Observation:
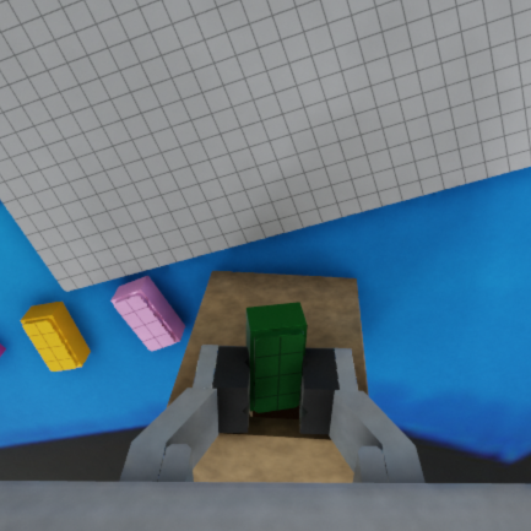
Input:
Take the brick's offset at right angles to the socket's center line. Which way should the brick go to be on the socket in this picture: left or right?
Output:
right
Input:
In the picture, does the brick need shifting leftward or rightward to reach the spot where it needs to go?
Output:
It needs shifting rightward.
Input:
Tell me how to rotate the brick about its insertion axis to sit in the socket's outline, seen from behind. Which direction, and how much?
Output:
Clockwise, 15 degrees
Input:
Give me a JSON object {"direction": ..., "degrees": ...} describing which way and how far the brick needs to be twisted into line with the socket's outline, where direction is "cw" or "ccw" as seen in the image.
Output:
{"direction": "cw", "degrees": 15}
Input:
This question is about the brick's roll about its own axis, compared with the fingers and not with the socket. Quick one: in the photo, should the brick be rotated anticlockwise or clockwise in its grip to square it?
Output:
It should be rotated clockwise in its grip.
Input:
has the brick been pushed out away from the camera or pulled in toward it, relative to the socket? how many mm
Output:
pulled in toward the camera, 3 mm
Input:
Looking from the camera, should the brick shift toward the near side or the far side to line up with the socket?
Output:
Far side
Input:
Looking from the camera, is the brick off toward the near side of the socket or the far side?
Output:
Near side
